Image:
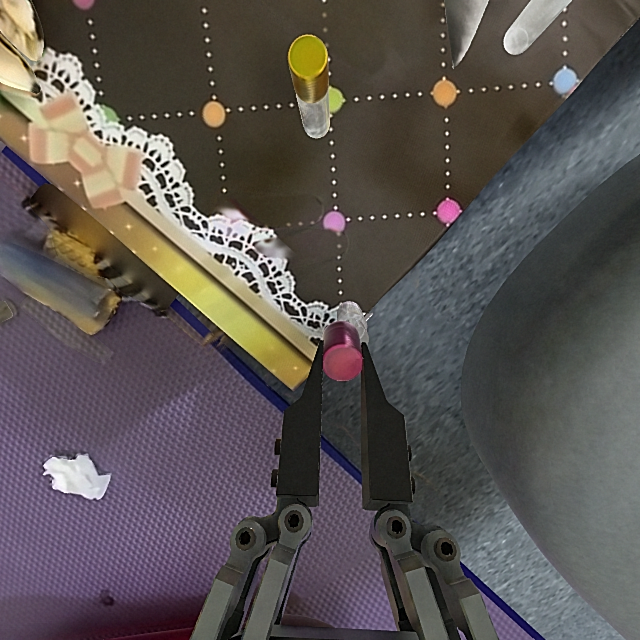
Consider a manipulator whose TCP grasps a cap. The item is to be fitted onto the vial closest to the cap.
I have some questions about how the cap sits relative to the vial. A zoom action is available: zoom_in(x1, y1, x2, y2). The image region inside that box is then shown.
zoom_in(300, 300, 400, 400)
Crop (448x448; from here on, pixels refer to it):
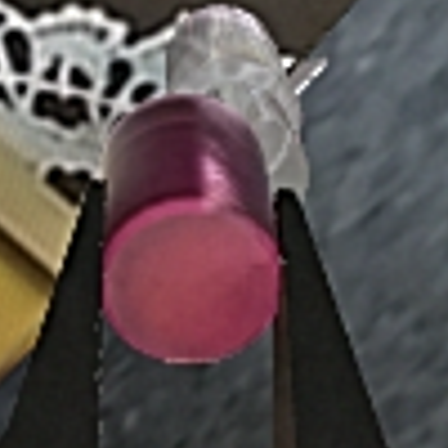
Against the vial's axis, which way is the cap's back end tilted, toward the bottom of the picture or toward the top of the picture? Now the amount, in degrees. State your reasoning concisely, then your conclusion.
Leading end at (182, 168)
20 mm back along its center line: (190, 266)
If it were straight, that would be at (188, 218)
The difference has a component of 49.3 px toward the bottom of the picture
At about 10.78 px/mm, that's 49.3 / 10.78 = 4.6 mm
Its back end leans asin(4.6 / 20) = 13° that way, so its leading end points toward the top of the picture
Final answer: 13 degrees down
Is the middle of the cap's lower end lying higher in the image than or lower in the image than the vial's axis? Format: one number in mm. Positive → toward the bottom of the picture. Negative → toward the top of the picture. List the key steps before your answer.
Leading end at (182, 168), vial at (249, 174)
Gap along the axis ≈ 6.2 mm
Pushed straight on, it lands at (181, 155)
Its miss has a component of 18.0 px toward the top of the picture
Scale that way ≈ 9.22 px/mm
Offset = 18.0 / 9.22 = 2.0 mm
Final answer: -2.0
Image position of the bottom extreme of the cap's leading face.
(181, 241)
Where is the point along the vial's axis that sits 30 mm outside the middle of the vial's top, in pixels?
(272, 252)
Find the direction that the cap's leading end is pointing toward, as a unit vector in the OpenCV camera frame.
[0.02, -0.39, 0.92]
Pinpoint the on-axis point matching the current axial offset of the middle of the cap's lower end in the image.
(253, 188)
